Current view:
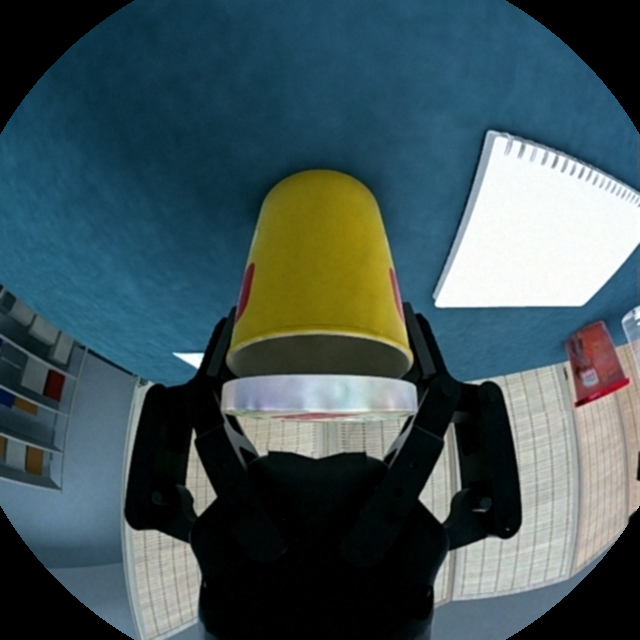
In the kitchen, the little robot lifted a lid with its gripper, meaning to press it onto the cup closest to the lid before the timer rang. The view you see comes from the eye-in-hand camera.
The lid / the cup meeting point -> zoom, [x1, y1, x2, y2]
[210, 210, 560, 560]
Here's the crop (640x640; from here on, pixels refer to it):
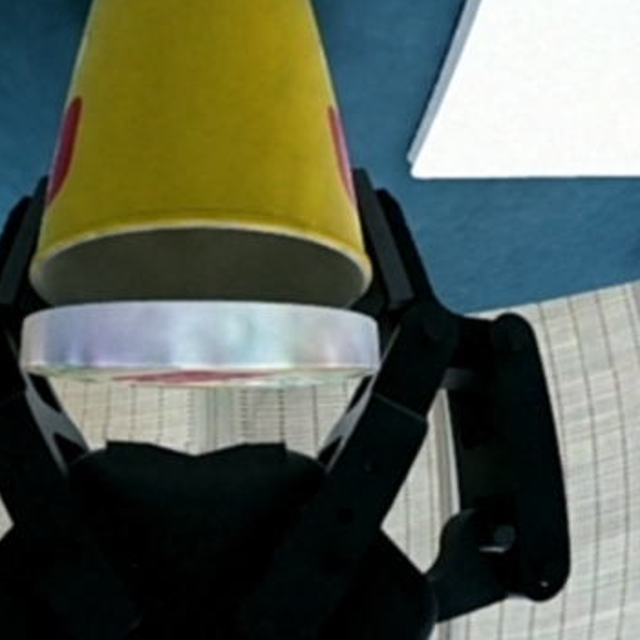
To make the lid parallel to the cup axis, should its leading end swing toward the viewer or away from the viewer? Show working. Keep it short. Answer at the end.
If it were straight, the lid would be seen about 77° from end-on
It's seen about 82° from end-on
Its rear end leans 82 - 77 = 5° away from the viewer, so its leading end points toward the viewer
Answer: Away
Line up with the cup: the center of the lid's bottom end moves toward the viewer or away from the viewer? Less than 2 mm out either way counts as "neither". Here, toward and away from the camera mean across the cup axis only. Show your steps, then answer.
Leading end at (200, 339), cup at (200, 300)
Gap along the axis ≈ 6.7 mm
Pushed straight on, it lands at (200, 308)
Its miss has a component of 8.1 px away from the viewer
Scale that way ≈ 1.44 px/mm
Offset = 8.1 / 1.44 = 5.6 mm
Answer: Toward
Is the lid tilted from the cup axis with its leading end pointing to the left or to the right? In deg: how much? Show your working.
Leading end at (200, 339)
10 mm back along its center line: (199, 387)
If it were straight, that would be at (199, 387)
The difference has a component of 0.2 px to the left
At about 5.02 px/mm, that's 0.2 / 5.02 = 0.0 mm
Its rear end leans asin(0.0 / 10) = 0° that way
Answer: 0 degrees
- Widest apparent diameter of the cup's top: 343 px
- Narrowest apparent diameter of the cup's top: 113 px
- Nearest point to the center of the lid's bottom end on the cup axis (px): (200, 332)
